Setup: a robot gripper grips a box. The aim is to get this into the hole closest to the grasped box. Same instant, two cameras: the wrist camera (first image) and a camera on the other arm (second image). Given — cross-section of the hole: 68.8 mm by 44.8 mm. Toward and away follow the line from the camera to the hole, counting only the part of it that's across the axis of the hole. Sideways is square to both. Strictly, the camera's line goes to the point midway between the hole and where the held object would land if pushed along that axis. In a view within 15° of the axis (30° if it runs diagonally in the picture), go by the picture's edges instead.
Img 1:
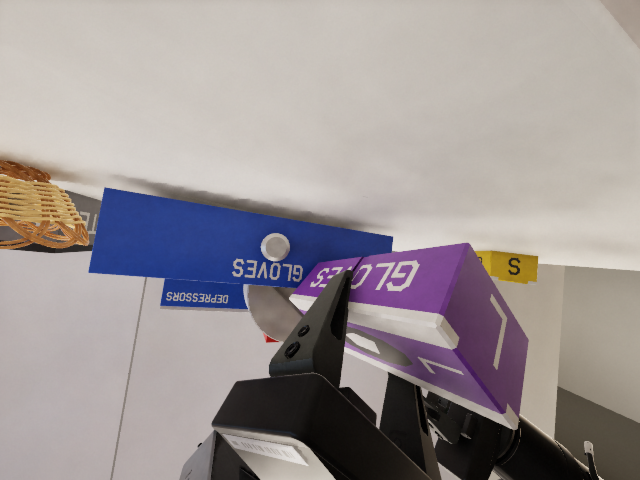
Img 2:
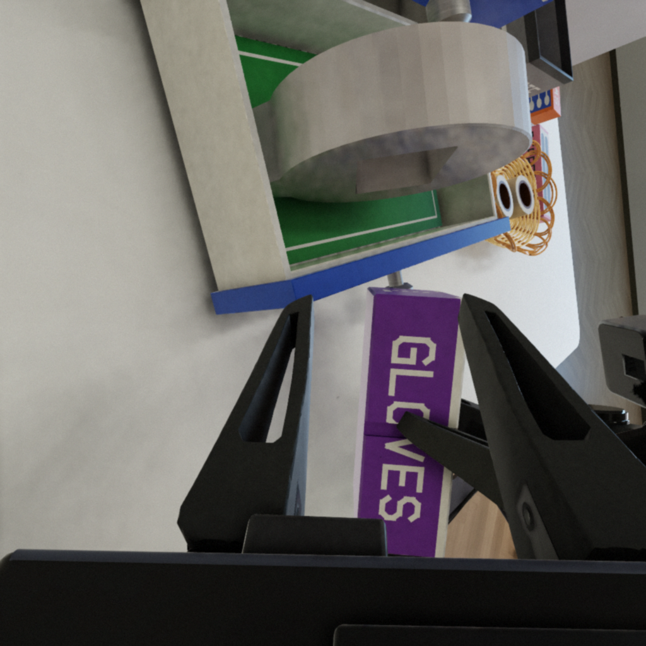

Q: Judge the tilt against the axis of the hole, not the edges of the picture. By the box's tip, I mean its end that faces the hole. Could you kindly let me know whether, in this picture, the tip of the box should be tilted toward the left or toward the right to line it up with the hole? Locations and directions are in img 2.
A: The tip should be tilted toward the left.
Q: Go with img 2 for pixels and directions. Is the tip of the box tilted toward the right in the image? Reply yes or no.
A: yes
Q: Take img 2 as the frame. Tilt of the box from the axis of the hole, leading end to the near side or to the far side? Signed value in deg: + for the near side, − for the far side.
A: 2
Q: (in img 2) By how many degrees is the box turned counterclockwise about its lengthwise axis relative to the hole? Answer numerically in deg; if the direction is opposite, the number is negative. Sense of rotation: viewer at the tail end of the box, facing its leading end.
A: 0
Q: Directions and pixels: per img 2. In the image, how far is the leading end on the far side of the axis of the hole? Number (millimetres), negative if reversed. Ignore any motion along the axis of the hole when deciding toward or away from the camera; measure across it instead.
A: -1.1
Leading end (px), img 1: (327, 304)
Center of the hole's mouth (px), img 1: (302, 289)
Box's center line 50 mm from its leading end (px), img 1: (364, 311)
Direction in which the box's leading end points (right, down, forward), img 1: [-0.52, 0.16, 0.84]
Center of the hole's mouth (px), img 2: (398, 173)
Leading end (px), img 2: (411, 292)
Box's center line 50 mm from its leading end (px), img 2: (403, 383)
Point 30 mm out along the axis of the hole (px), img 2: (405, 231)
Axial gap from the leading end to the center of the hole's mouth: 62.1 mm
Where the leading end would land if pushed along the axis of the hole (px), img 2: (398, 173)
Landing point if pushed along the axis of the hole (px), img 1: (303, 290)
